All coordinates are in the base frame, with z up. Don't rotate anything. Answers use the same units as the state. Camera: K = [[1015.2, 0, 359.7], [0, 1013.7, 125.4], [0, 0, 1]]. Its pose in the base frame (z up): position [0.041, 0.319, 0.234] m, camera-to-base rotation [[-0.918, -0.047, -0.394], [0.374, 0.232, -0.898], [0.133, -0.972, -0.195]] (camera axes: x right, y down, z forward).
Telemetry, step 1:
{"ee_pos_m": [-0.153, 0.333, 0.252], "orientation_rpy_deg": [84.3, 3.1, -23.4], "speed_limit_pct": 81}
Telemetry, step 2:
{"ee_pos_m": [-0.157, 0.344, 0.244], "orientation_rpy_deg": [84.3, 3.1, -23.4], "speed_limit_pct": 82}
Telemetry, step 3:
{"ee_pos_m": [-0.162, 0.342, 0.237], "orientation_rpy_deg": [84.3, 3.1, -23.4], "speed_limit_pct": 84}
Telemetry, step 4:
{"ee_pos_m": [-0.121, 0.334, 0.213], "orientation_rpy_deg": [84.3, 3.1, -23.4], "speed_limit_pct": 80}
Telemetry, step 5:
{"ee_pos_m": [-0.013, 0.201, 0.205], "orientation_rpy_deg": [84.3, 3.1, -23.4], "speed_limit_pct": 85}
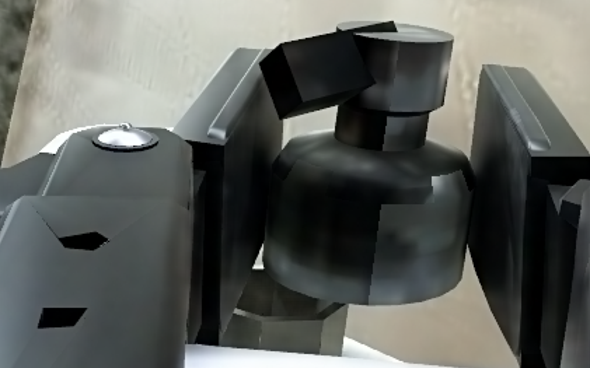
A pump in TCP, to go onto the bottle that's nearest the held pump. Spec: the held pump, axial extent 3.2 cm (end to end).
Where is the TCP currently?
[-0.013, 0.201, 0.205]

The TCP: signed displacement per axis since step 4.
[0.108, -0.133, -0.008]

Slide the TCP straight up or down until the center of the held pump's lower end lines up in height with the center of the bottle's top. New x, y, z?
[-0.013, 0.201, 0.200]
